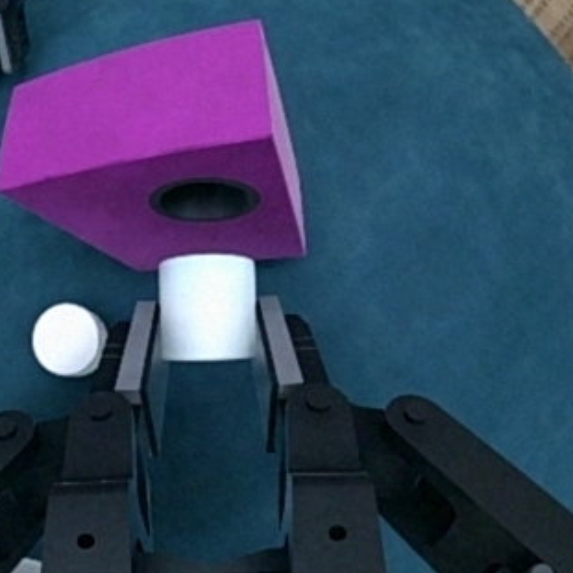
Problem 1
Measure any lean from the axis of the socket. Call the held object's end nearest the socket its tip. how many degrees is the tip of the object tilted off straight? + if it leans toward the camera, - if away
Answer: +4°
